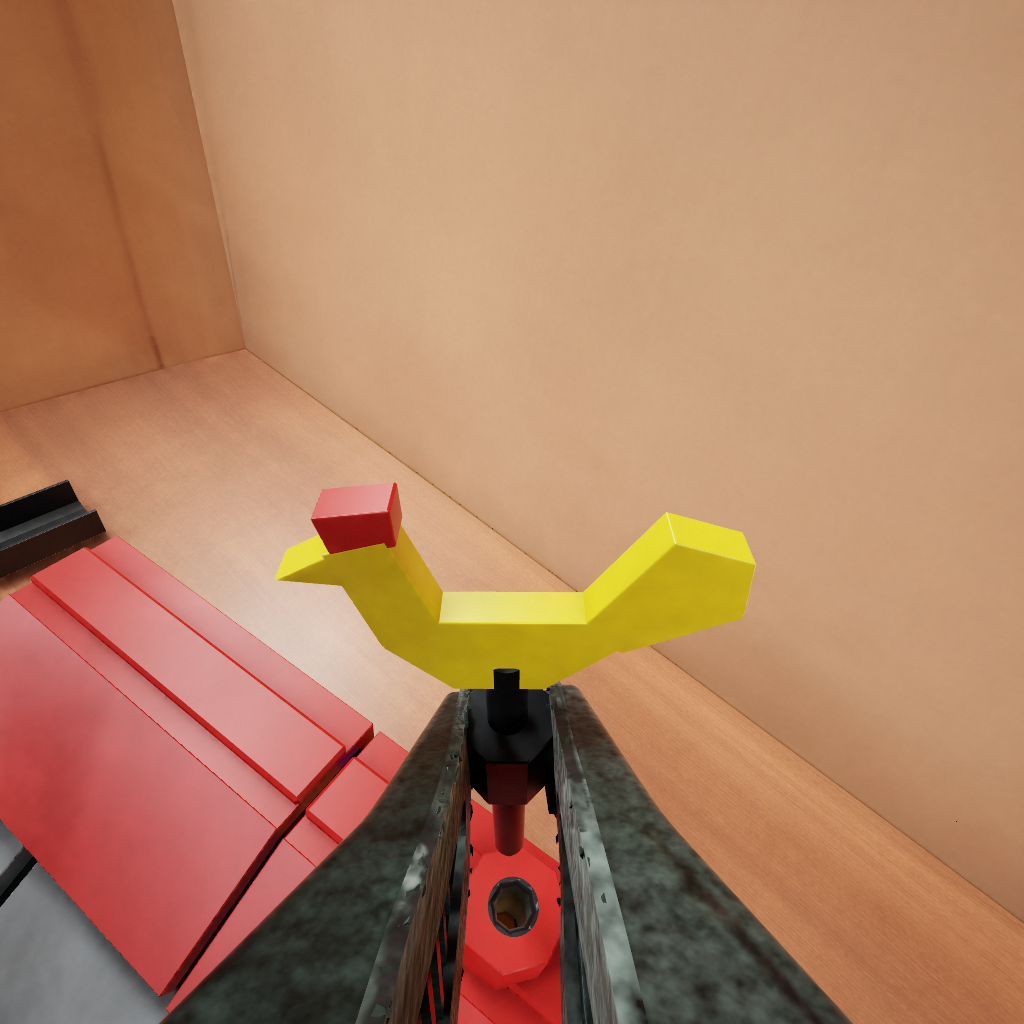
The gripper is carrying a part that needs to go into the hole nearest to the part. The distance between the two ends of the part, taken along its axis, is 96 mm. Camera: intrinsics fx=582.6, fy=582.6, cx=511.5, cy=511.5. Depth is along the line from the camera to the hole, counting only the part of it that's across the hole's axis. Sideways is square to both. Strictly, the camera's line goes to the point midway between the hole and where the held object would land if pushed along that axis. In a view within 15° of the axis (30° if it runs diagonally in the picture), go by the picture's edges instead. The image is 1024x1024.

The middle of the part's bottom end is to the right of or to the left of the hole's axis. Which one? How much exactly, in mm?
left, 4.9 mm

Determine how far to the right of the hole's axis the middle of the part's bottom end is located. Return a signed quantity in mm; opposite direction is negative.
-4.9

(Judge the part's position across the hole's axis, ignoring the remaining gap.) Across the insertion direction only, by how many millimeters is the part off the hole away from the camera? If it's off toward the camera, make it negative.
+5.5 mm

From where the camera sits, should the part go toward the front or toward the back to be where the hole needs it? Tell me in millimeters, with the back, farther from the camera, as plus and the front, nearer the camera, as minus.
-5.5 mm

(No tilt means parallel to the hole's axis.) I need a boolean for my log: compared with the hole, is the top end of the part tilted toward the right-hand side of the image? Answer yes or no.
no

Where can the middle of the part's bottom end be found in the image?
(509, 850)

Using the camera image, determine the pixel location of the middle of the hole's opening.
(513, 905)

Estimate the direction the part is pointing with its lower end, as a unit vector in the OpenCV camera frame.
[0.00, 0.75, 0.66]

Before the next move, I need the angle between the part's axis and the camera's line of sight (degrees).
18°

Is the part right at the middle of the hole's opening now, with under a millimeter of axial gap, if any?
no

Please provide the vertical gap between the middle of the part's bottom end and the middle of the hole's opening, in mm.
11.7 mm

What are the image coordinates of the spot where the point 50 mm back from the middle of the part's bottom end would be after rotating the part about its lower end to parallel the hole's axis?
(549, 735)

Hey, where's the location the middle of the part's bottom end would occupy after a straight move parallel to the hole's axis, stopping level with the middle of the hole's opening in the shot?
(502, 868)

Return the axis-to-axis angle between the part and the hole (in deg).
7°
